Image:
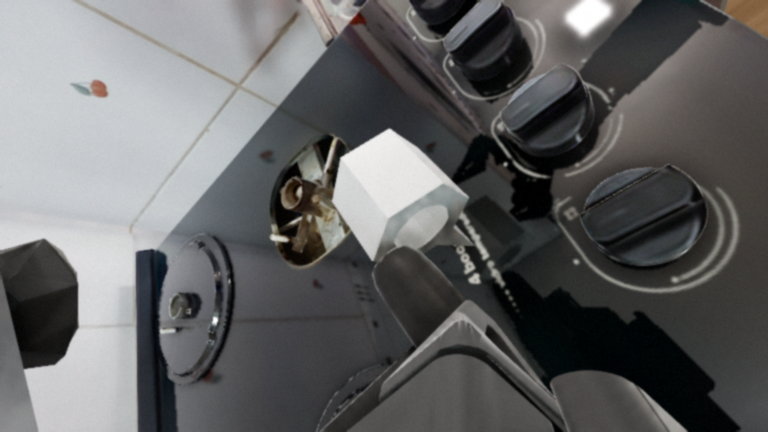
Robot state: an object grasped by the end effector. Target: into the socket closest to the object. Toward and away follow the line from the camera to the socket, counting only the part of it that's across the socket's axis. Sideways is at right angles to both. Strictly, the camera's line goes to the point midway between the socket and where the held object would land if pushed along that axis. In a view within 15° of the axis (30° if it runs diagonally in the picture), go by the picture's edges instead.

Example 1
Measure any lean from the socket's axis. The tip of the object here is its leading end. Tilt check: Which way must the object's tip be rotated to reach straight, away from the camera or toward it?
The tip must be rotated 11° away from the camera.
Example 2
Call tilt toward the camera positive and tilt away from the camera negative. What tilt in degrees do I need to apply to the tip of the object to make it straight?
-11°
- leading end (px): [388, 256]
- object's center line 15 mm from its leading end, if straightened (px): [407, 283]
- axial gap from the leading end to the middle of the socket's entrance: 3.9 mm
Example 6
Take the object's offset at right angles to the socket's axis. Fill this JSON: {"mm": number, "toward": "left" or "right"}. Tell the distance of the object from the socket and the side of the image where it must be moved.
{"mm": 19.1, "toward": "right"}
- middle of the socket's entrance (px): [422, 229]
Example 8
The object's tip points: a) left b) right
a
